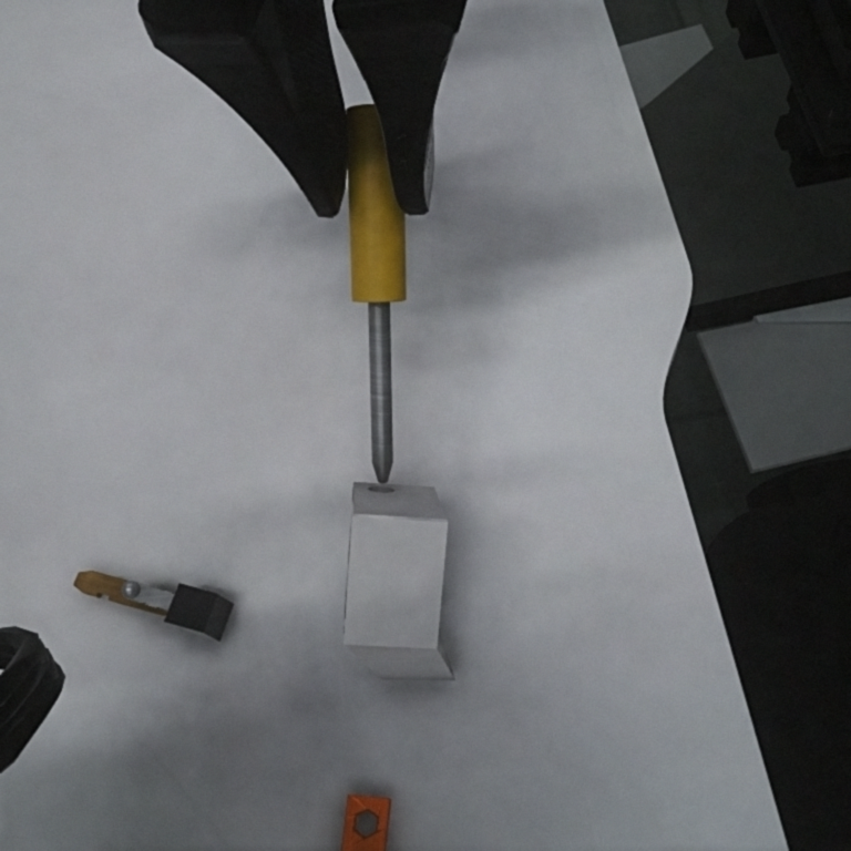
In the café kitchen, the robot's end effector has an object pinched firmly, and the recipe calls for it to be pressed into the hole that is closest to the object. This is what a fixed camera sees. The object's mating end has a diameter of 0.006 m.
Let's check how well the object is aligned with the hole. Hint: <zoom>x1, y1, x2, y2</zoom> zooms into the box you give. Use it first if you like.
<zoom>320, 390, 440, 510</zoom>
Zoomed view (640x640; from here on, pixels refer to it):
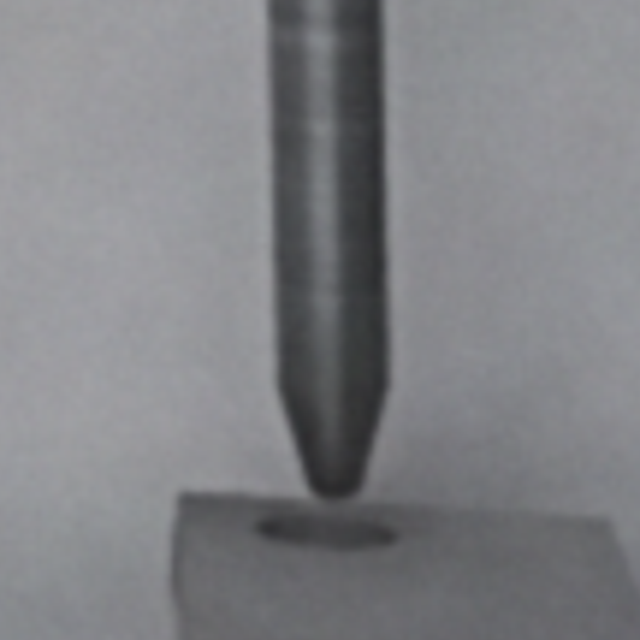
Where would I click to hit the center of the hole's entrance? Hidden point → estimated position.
[328, 532]
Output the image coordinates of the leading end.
[335, 494]
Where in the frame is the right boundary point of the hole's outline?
[399, 537]
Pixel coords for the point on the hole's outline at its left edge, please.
[256, 527]
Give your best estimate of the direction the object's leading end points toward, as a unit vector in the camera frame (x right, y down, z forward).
[0.01, 0.98, 0.18]
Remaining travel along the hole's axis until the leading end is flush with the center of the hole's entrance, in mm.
1.7 mm
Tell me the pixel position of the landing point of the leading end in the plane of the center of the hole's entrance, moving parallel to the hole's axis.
[333, 526]
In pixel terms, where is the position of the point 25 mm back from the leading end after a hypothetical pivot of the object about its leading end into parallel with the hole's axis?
[370, 27]
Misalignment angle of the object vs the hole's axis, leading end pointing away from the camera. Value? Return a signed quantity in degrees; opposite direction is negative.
2
